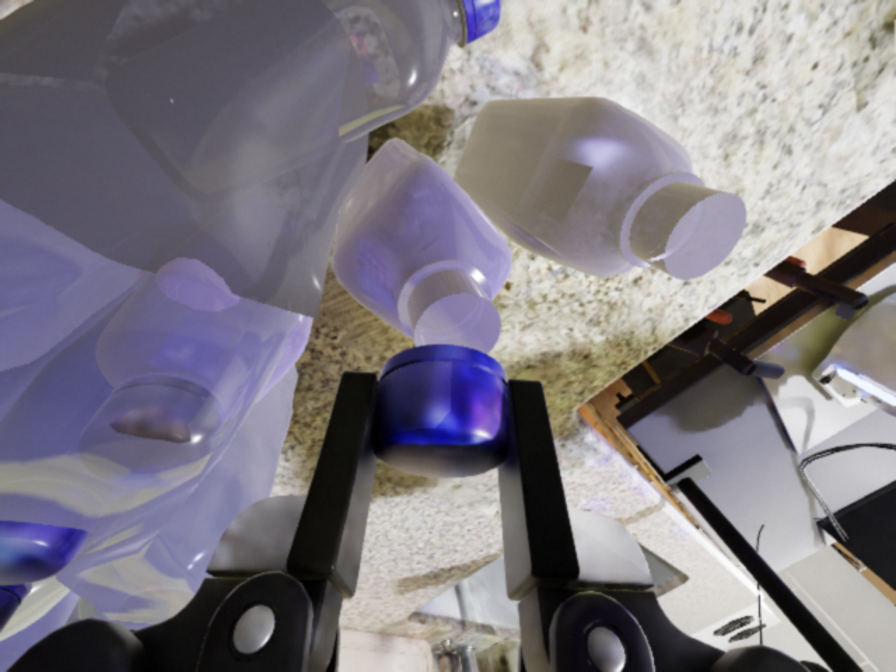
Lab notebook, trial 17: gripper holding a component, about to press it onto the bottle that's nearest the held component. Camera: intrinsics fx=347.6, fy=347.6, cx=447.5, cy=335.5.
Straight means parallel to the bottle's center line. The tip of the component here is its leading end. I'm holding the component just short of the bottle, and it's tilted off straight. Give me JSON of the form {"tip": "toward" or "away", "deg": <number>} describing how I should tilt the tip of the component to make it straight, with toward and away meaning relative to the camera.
{"tip": "away", "deg": 14}
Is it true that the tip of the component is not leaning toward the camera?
No
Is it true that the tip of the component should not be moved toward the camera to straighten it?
Yes
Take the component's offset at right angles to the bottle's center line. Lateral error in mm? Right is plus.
-8 mm
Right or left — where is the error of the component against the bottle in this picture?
Left
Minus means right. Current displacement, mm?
8 mm
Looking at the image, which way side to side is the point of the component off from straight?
Right
